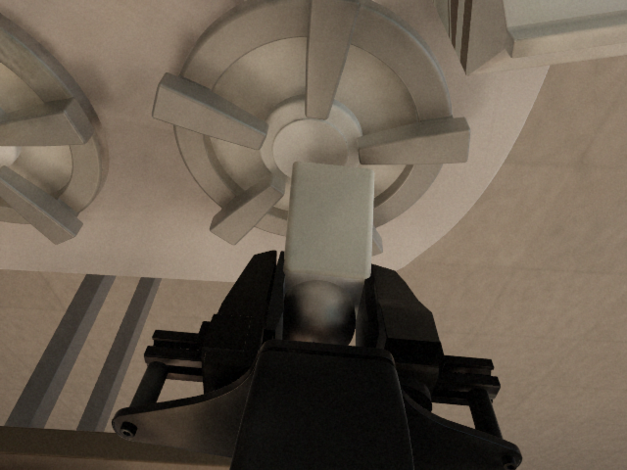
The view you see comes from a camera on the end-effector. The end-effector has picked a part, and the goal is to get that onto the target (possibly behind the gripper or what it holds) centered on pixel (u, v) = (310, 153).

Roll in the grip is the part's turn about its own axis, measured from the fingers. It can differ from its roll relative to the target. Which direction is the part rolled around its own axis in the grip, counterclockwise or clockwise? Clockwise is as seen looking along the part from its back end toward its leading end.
Clockwise
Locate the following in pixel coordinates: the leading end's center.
(329, 195)
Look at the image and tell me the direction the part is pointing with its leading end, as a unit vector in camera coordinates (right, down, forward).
[0.07, -0.72, 0.69]
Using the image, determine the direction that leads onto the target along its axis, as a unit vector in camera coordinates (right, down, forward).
[0.05, -0.72, 0.69]
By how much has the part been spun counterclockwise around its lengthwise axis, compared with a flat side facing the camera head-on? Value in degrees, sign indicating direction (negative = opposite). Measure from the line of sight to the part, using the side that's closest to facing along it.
-4
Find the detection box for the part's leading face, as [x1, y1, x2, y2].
[289, 159, 375, 227]
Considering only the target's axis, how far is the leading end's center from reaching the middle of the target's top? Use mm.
21.1 mm
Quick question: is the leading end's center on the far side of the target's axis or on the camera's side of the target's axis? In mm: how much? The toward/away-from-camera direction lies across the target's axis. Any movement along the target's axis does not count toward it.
Far side, 7.0 mm
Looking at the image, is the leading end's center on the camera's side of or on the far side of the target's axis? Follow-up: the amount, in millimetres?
Far side, 7.0 mm
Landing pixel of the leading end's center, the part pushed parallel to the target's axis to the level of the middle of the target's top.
(330, 167)
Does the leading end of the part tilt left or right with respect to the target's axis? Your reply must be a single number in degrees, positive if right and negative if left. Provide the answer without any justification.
1
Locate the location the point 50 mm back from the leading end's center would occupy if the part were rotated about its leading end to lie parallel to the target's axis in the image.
(326, 285)
